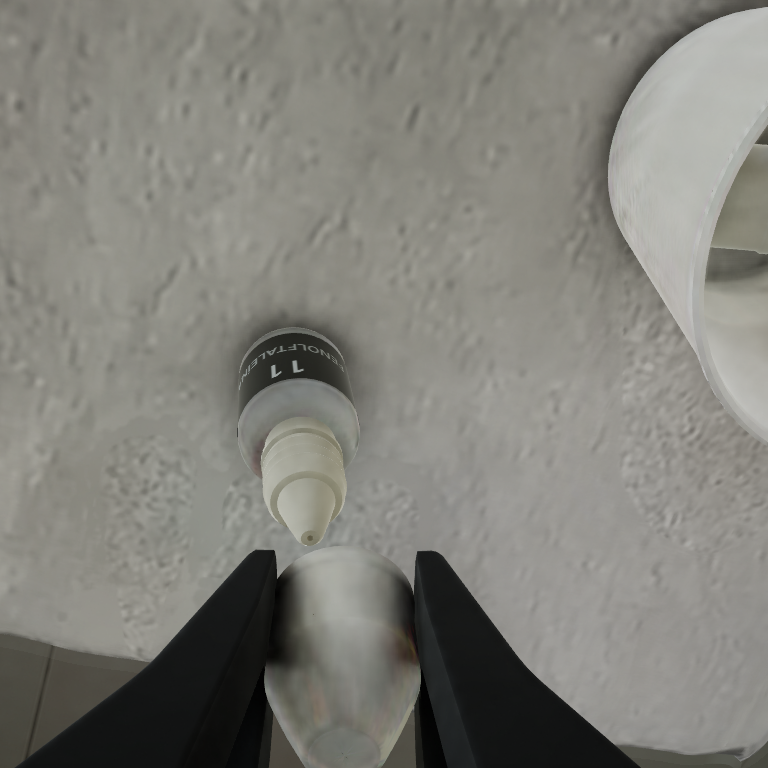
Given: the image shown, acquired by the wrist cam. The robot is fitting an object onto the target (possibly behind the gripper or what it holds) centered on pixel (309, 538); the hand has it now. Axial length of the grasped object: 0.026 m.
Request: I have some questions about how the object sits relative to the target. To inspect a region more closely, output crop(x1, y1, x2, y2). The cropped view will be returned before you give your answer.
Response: crop(150, 428, 490, 768)
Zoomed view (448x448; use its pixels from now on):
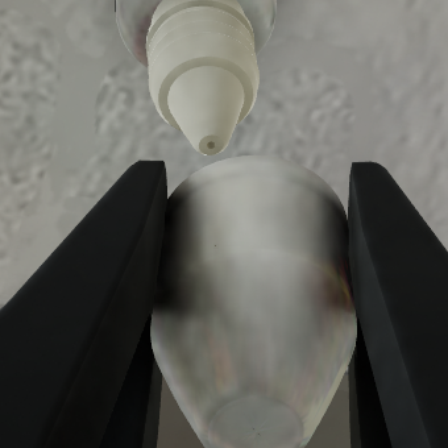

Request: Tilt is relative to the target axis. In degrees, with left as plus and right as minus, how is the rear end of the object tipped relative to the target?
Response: +3.0°

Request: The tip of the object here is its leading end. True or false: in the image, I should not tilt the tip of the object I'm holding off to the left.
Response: False

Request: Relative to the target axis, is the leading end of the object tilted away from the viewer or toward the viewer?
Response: away

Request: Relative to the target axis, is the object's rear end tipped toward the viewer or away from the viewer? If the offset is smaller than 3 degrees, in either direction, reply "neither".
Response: toward
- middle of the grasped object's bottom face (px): x=253, y=234
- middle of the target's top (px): x=210, y=145
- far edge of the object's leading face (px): x=257, y=310
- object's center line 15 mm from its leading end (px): x=254, y=339
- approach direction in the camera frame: [-0.11, -0.45, 0.89]
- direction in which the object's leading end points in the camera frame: [-0.05, -0.38, 0.92]
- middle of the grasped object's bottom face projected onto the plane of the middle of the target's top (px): x=244, y=142
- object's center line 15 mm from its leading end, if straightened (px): x=264, y=348
